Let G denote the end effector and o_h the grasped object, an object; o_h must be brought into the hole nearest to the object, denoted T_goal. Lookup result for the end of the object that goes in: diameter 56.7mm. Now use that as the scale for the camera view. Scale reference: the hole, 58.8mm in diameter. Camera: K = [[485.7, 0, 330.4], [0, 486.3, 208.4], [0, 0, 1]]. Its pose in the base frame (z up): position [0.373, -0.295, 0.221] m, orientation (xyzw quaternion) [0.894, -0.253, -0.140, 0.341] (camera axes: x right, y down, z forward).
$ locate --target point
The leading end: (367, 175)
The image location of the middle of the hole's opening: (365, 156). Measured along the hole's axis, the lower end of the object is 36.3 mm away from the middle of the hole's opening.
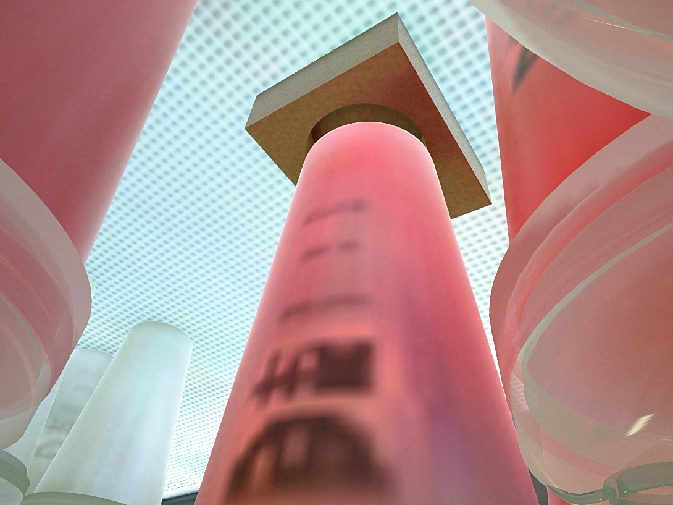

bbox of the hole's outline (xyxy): [305, 103, 426, 201]
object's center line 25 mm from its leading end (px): (367, 217)
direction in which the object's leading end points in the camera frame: [0.06, -0.67, 0.74]
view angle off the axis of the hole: 37 degrees
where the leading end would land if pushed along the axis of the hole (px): (369, 125)
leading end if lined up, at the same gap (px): (362, 207)

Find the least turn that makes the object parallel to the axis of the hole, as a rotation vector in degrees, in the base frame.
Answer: [0, -1, 0]

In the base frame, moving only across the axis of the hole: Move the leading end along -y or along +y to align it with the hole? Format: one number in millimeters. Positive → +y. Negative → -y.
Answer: -14

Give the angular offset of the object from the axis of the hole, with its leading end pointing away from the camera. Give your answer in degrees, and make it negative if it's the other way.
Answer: 1

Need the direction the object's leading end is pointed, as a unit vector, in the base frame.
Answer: [-0.02, 0.00, -1.00]

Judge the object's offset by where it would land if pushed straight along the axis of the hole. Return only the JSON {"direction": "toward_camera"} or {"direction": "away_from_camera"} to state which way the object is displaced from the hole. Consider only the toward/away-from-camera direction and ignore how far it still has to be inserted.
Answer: {"direction": "toward_camera"}

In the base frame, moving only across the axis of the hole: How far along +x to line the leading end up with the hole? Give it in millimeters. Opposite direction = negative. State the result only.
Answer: -11
